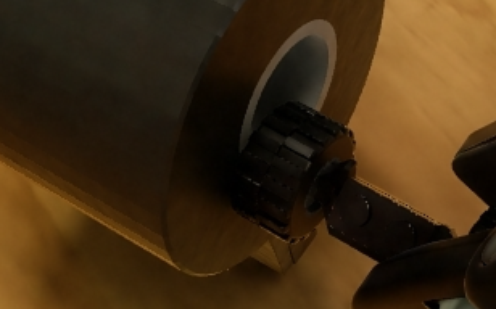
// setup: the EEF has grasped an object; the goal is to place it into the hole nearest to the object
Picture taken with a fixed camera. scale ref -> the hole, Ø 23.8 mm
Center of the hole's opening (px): (290, 99)
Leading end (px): (266, 155)
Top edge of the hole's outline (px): (322, 36)
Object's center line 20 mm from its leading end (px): (367, 212)
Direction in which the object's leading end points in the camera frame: [-0.84, -0.38, 0.39]
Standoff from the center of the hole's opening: 1 mm
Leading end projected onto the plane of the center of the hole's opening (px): (260, 152)
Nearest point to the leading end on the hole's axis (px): (297, 102)
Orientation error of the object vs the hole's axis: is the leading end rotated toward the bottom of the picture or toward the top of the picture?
Up
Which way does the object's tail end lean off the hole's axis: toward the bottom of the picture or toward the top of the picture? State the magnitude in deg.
2° down
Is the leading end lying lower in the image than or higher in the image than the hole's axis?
Lower
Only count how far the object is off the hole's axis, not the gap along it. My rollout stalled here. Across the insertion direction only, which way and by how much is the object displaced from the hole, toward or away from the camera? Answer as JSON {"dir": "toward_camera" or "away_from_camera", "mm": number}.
{"dir": "toward_camera", "mm": 2}
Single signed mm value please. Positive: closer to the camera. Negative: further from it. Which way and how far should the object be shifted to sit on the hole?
-2
